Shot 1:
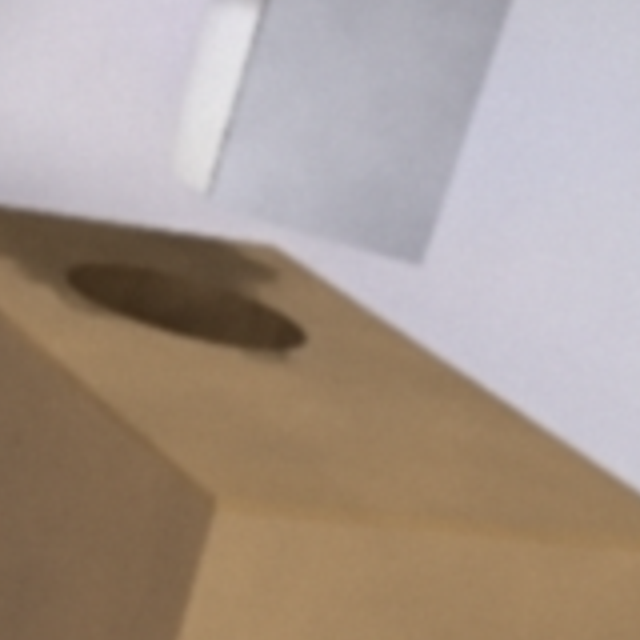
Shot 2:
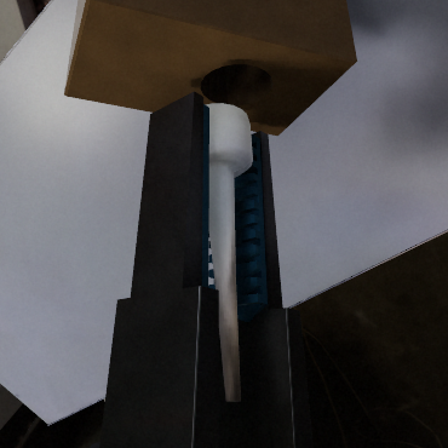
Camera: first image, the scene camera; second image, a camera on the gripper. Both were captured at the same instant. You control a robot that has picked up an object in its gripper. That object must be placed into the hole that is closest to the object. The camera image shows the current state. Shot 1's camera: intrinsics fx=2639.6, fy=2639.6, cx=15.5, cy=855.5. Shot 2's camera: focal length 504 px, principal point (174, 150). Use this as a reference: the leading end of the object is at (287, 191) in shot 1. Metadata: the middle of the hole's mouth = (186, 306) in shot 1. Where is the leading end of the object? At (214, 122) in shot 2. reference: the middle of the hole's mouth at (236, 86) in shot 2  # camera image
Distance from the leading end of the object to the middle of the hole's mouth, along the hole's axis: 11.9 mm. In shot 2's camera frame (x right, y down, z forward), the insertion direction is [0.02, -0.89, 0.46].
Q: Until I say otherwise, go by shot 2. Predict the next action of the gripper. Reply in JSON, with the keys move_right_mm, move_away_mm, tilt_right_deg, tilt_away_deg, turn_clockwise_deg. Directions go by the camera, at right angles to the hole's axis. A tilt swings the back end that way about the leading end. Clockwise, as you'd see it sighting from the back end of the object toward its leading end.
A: {"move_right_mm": 6.5, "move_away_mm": -0.3, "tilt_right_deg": -2, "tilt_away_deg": 2, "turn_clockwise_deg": 0}

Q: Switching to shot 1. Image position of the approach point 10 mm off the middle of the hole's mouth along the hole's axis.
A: (218, 188)

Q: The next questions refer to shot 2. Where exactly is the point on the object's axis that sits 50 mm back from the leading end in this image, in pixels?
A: (226, 302)

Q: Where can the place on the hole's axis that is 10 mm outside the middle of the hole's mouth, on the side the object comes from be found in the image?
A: (237, 115)

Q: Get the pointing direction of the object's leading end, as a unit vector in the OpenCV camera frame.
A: [-0.02, -0.87, 0.50]

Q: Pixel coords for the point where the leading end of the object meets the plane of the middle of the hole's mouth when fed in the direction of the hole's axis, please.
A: (214, 87)

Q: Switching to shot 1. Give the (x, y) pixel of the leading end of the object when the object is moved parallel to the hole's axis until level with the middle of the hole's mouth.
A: (247, 333)
